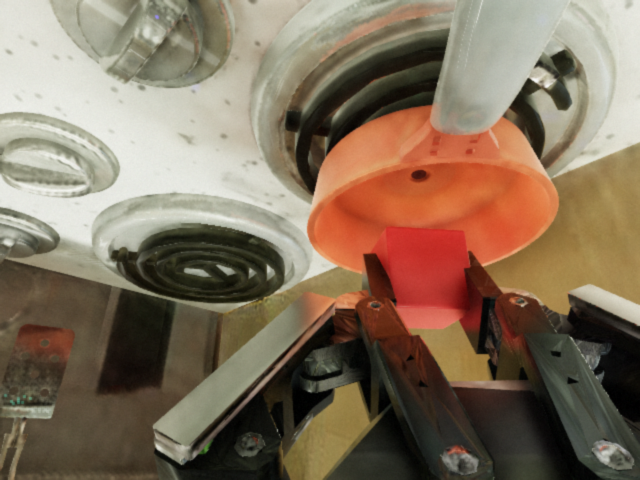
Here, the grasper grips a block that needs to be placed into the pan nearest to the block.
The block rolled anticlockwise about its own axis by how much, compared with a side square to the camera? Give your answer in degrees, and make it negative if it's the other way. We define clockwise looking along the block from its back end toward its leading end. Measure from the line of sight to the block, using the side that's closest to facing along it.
-22

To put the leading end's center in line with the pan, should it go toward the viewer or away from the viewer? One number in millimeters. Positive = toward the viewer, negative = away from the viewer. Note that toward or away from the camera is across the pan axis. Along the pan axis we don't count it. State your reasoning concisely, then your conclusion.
Leading end at (412, 243), pan at (426, 230)
Gap along the axis ≈ 1.5 mm
Pushed straight in, it lands at (412, 240)
Its miss has a component of 8.4 px away from the viewer
Scale that way ≈ 1.21 px/mm
Offset = 8.4 / 1.21 = 6.9 mm
So: 6.9

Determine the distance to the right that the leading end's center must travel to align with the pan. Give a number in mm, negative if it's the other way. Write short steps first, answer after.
Leading end at (412, 243), pan at (426, 230)
Gap along the axis ≈ 1.5 mm
Pushed straight in, it lands at (412, 240)
Its miss has a component of 15.7 px to the left
Scale that way ≈ 2.69 px/mm
Offset = 15.7 / 2.69 = 5.8 mm
So: 5.8

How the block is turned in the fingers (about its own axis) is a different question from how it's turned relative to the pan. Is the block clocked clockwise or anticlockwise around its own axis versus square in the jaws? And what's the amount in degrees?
10° clockwise

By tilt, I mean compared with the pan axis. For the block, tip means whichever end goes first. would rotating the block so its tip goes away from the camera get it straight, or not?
yes
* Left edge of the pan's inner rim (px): (318, 242)
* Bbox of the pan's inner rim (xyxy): [315, 161, 550, 273]
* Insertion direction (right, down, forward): [0.00, -0.89, 0.46]
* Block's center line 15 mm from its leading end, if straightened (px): (416, 279)
